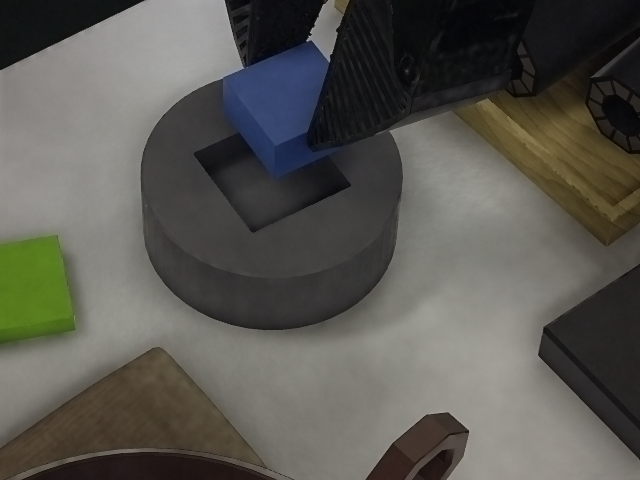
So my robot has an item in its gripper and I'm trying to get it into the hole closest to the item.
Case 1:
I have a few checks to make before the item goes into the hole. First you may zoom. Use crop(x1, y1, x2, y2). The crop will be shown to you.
crop(120, 0, 450, 330)
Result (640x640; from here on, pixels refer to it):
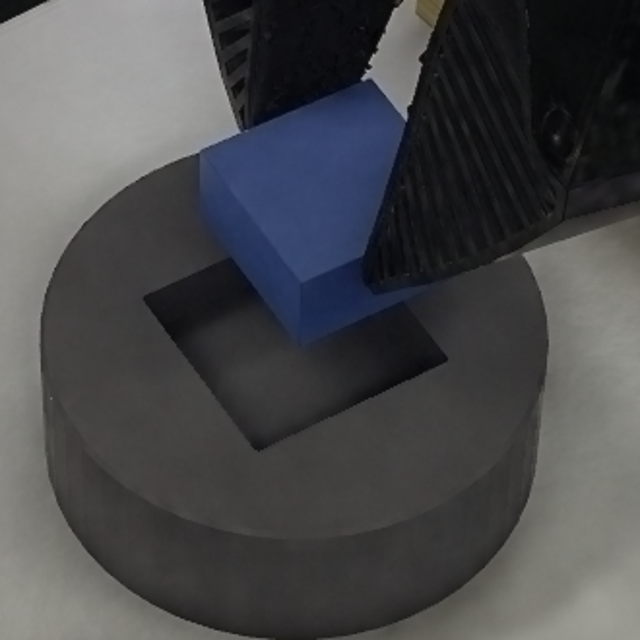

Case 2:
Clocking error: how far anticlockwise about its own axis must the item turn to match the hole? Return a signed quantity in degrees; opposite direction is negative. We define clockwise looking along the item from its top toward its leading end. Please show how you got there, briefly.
Across its leading end, its midline runs from (248, 281) to (419, 206)
Matched to the hole, that would run from (249, 281) to (418, 205)
So it's rolled about 1° clockwise
=> 1

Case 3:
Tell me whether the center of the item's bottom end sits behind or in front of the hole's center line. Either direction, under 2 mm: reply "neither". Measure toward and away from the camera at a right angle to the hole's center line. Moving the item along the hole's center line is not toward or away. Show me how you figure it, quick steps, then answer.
Leading end at (334, 243), hole at (294, 328)
Gap along the axis ≈ 3.2 mm
Pushed straight in, it lands at (333, 259)
Its miss has a component of 70.2 px away from the viewer
Scale that way ≈ 6.47 px/mm
Offset = 70.2 / 6.47 = 10.9 mm
=> Behind

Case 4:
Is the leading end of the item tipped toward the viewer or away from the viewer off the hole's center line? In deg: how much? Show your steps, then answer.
Leading end at (334, 243)
10 mm back along its center line: (336, 188)
If it were straight, that would be at (336, 189)
The difference has a component of 1.2 px away from the viewer
At about 6.43 px/mm, that's 1.2 / 6.43 = 0.2 mm
Its top leans asin(0.2 / 10) = 1° that way, so its leading end points toward the viewer
=> Toward, 1°

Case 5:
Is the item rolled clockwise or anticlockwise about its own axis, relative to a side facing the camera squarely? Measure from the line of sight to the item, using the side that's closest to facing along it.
Anticlockwise

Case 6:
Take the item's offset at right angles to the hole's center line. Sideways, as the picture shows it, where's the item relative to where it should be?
Too far right

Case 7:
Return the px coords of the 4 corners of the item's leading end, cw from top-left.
(198, 215), (368, 142), (471, 271), (299, 348)

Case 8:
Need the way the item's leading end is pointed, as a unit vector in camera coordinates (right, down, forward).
[-0.03, 0.61, 0.79]

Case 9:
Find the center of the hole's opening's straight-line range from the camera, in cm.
50.3 cm
